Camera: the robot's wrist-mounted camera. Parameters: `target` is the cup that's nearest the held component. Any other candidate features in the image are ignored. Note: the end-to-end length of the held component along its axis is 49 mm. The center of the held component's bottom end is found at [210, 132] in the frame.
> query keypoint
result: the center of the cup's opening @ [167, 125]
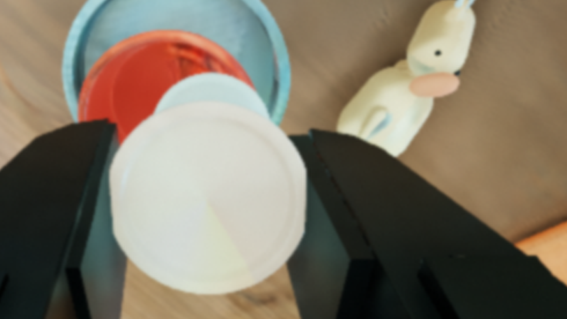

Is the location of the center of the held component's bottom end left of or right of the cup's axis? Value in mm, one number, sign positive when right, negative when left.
10.9

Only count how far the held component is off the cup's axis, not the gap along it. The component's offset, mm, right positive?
10.9 mm

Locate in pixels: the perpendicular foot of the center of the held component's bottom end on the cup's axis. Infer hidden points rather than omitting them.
[165, 131]

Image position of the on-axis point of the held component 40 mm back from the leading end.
[207, 183]

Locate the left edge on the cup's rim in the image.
[85, 108]

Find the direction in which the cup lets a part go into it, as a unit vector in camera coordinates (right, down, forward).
[0.08, -0.41, 0.91]

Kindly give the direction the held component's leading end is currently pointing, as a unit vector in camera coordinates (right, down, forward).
[0.06, -0.24, 0.97]

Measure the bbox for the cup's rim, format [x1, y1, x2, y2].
[86, 41, 252, 197]

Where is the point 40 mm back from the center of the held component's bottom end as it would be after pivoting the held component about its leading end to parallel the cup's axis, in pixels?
[202, 222]

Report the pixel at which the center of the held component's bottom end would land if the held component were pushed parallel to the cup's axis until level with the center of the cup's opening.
[211, 126]

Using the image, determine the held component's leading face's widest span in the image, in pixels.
119 px

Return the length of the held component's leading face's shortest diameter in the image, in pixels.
116 px

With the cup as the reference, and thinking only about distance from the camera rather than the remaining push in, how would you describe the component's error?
Closer to the camera than the target

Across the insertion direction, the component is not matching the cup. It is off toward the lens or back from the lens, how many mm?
Toward the lens, 2.2 mm.

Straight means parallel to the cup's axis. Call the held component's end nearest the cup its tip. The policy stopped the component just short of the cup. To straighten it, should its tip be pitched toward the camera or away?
Its tip should be pitched toward the camera.

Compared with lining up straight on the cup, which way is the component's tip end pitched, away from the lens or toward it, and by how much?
Away from the lens, 10°

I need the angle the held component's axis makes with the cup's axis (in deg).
10°
